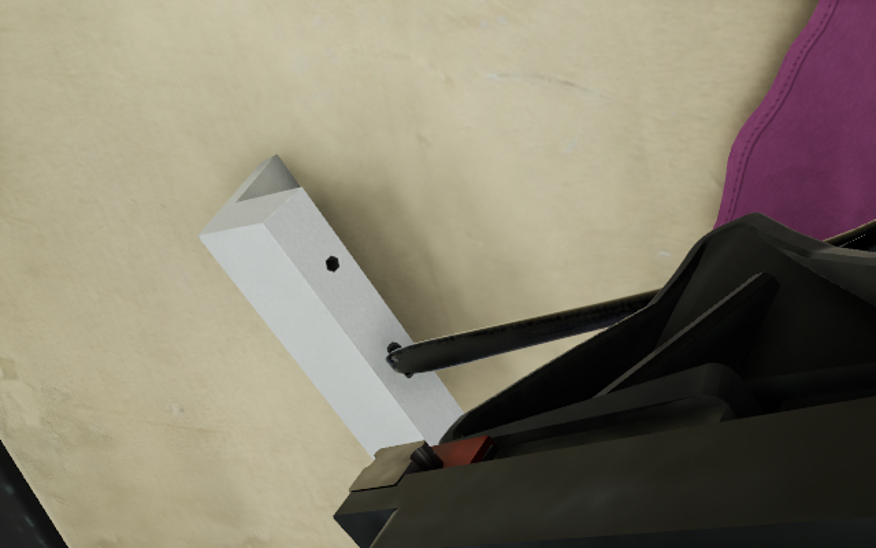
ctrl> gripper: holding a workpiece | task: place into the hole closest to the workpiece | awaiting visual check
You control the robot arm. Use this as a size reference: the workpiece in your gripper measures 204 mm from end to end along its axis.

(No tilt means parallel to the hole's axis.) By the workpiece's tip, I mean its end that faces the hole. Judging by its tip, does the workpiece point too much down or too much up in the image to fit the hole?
down
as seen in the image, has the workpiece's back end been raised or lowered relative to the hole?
it's been raised.
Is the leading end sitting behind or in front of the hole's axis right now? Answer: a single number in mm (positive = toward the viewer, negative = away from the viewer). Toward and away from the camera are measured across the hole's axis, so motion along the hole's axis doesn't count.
+7
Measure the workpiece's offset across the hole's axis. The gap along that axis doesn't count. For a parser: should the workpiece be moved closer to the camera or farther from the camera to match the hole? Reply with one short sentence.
It should be moved farther from the camera.
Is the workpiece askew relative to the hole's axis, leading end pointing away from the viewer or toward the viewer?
Away
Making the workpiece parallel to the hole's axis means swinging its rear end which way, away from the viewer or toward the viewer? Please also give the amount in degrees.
Away, 2°
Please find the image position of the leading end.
(389, 365)
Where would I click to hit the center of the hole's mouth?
(402, 359)
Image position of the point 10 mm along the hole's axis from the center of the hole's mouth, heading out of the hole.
(423, 359)
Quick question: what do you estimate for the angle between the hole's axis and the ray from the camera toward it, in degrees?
36°
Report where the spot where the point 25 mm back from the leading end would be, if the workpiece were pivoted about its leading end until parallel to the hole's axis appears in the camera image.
(447, 367)
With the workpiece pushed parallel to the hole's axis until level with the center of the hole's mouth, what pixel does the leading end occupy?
(380, 364)
